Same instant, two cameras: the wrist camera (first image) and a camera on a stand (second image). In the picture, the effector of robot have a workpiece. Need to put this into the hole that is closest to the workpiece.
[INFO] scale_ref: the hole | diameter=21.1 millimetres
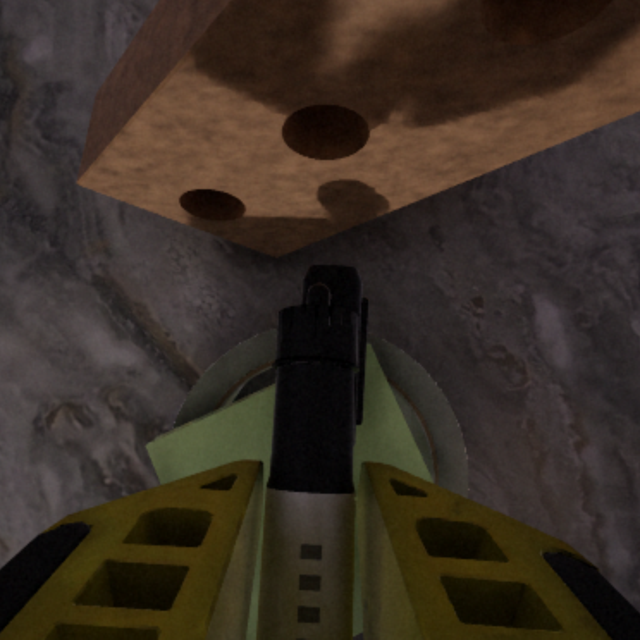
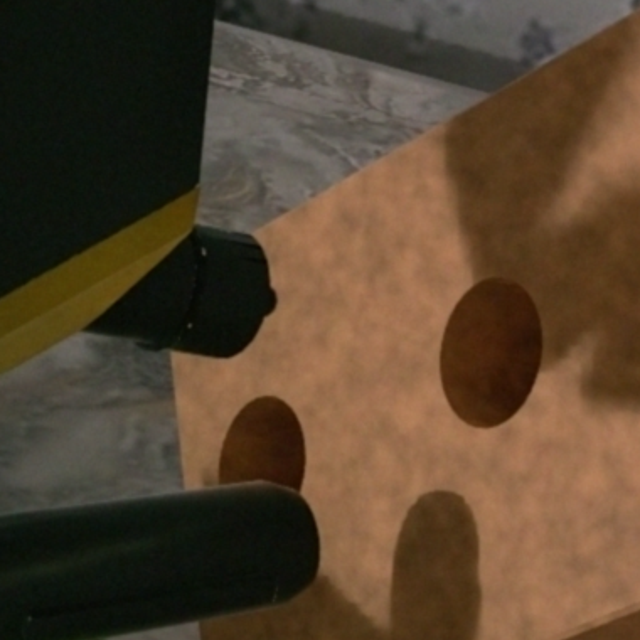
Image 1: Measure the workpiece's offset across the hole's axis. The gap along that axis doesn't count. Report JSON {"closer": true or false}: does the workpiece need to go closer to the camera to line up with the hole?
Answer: {"closer": false}
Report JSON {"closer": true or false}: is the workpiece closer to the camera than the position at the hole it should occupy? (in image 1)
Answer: {"closer": true}
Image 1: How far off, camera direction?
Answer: 1.9 mm too close to the camera.
